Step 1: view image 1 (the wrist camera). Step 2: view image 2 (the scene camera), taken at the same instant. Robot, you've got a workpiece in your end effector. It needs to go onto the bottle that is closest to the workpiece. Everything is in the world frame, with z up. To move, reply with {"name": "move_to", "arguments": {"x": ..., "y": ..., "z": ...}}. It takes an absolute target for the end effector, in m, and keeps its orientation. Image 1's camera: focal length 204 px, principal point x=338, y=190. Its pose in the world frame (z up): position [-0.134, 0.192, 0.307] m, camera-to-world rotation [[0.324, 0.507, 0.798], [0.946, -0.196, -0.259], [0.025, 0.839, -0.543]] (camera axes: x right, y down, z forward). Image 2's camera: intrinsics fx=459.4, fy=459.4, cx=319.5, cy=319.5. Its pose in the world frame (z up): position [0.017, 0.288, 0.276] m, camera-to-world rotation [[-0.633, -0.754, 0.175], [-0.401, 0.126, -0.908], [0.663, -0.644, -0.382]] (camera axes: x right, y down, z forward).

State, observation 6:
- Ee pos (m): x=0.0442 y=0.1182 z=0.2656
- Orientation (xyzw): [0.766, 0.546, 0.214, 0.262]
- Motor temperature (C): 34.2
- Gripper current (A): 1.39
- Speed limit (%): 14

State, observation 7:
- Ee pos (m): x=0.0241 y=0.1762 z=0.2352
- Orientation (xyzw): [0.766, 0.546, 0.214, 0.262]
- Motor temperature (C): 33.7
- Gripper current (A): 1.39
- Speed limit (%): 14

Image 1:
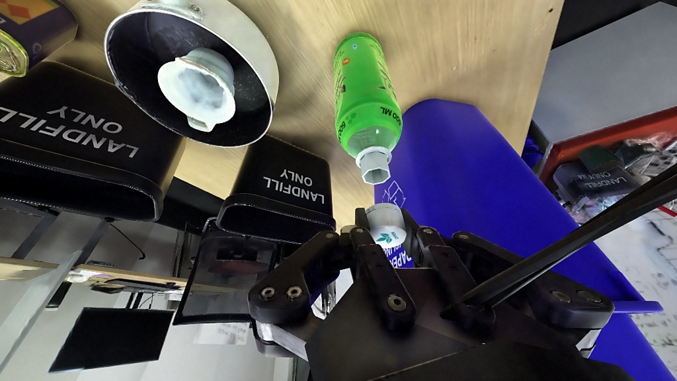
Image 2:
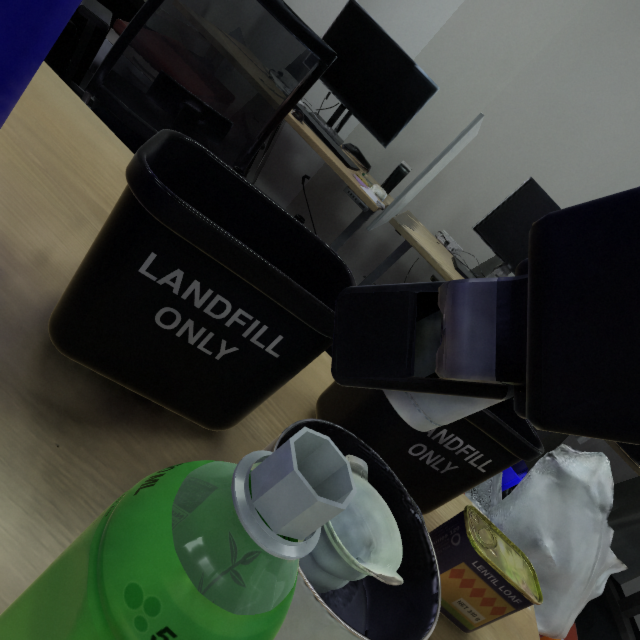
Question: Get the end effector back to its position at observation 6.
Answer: {"name": "move_to", "arguments": {"x": 0.0442, "y": 0.1182, "z": 0.2656}}

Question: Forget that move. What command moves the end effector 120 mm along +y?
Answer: {"name": "move_to", "arguments": {"x": 0.0241, "y": 0.2962, "z": 0.2352}}
